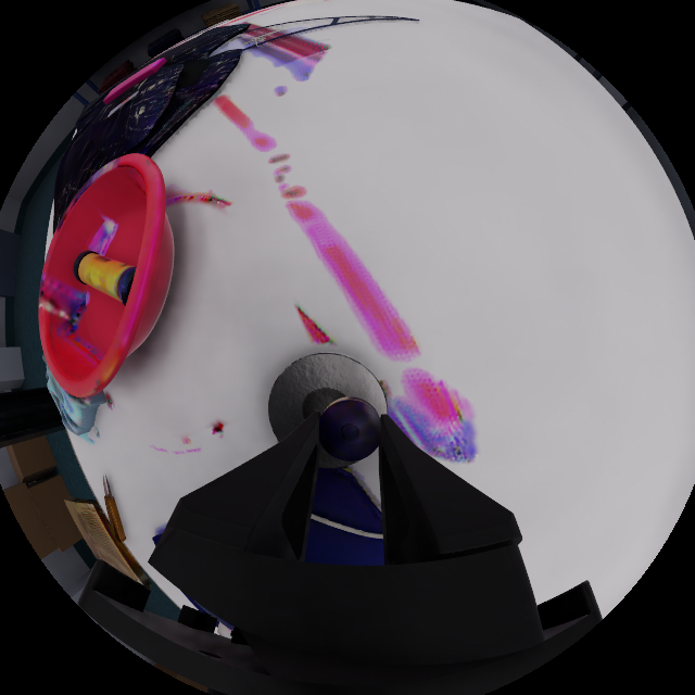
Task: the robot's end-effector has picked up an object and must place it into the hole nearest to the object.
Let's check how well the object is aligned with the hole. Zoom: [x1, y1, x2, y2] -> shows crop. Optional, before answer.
[270, 300, 470, 500]
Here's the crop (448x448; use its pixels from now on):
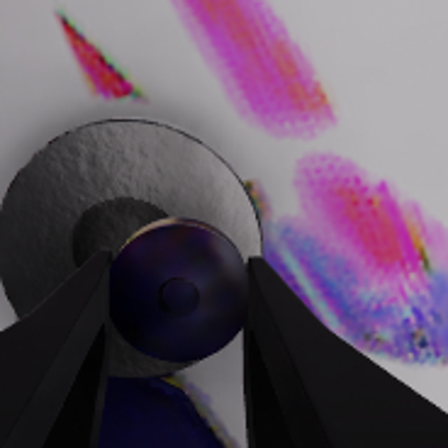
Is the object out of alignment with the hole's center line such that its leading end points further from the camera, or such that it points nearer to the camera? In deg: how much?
3° further
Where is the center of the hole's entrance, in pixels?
(125, 257)
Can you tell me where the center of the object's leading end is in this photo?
(179, 281)
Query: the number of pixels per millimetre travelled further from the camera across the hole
4.1
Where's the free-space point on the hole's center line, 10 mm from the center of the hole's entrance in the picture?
(120, 269)
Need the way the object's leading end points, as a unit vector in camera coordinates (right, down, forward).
[0.03, 0.04, 1.00]
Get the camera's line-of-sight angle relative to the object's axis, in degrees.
15
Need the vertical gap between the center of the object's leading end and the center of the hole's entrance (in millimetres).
14.7
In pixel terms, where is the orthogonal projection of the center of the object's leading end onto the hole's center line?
(117, 275)
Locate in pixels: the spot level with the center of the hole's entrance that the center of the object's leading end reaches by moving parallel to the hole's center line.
(181, 262)
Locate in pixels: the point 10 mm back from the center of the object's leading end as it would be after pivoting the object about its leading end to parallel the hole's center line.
(178, 297)
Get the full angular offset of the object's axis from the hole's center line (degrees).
3
